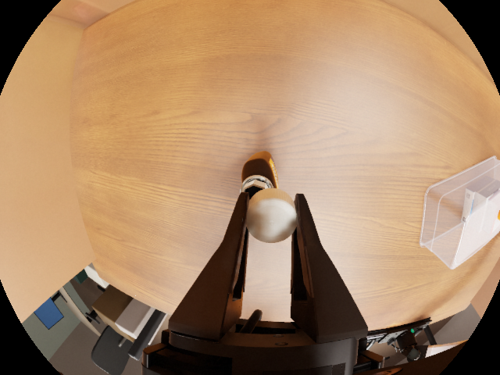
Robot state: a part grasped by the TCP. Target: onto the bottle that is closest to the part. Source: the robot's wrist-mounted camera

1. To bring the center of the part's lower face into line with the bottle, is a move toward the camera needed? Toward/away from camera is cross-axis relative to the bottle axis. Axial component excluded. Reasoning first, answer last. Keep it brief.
Leading end at [271, 210], bottle at [254, 198]
Gap along the axis ≈ 31.8 mm
Pushed straight on, it lands at [273, 193]
Its miss has a component of 9.6 px toward the camera
Scale that way ≈ 1.17 px/mm
Offset = 9.6 / 1.17 = 8.2 mm
Answer: no
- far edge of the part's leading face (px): [265, 230]
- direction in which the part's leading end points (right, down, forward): [0.10, -0.32, 0.94]
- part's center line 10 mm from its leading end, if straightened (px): [270, 217]
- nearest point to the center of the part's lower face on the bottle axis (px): [248, 216]
